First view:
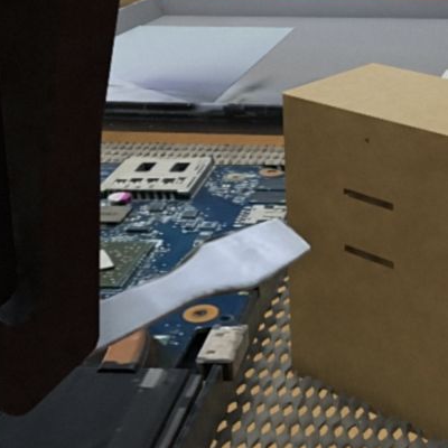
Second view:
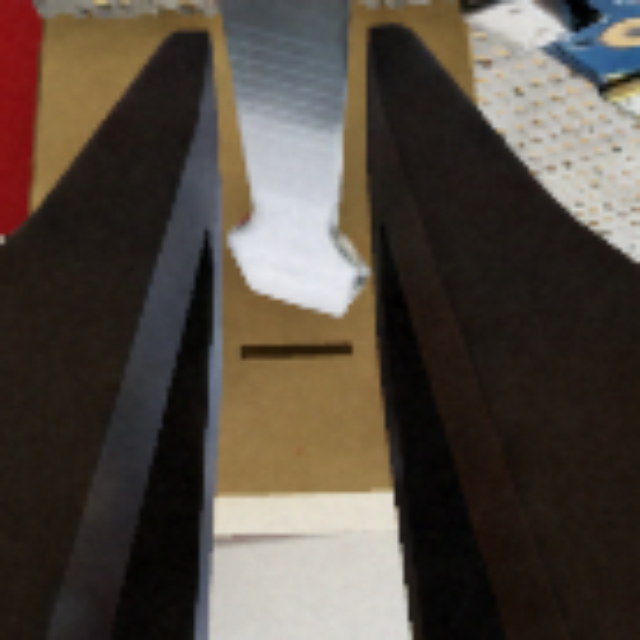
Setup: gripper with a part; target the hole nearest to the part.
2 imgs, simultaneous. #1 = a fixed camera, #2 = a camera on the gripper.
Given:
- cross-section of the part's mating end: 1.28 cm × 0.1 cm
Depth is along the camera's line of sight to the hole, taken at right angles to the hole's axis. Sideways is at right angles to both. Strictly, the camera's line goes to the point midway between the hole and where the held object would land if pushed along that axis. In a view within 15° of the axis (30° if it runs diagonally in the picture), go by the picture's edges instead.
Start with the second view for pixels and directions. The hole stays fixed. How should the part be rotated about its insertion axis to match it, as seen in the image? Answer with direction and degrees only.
counterclockwise 18 degrees
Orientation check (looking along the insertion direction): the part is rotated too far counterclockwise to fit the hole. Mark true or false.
False
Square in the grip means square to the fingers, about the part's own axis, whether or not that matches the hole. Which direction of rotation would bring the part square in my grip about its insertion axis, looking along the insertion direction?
Counterclockwise
